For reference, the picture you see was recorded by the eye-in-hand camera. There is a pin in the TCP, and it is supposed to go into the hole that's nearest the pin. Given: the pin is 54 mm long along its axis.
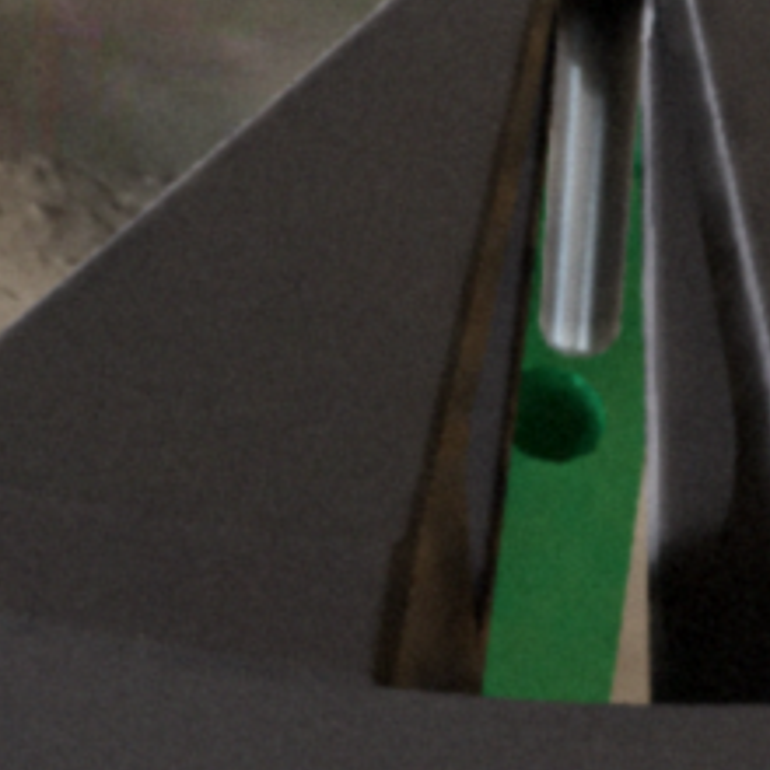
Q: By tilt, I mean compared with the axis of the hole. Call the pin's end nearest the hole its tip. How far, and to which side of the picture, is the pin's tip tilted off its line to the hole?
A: 15° to the right
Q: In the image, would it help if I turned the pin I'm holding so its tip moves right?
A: No
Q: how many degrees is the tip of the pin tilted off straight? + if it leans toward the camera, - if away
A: +16°
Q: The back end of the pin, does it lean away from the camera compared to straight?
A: Yes
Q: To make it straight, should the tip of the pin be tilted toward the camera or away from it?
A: The tip should be tilted 16° away from the camera.
